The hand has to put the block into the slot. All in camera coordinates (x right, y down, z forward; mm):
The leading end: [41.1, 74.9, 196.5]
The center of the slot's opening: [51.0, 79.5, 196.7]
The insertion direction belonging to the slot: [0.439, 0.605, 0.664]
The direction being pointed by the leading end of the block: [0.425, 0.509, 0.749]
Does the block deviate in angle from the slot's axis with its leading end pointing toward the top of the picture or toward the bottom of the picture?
Up
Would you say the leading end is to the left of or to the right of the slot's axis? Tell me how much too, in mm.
Left, 7 mm
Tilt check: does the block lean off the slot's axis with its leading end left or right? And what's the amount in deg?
Left, 0.7°
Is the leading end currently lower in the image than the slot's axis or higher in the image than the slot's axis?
Higher
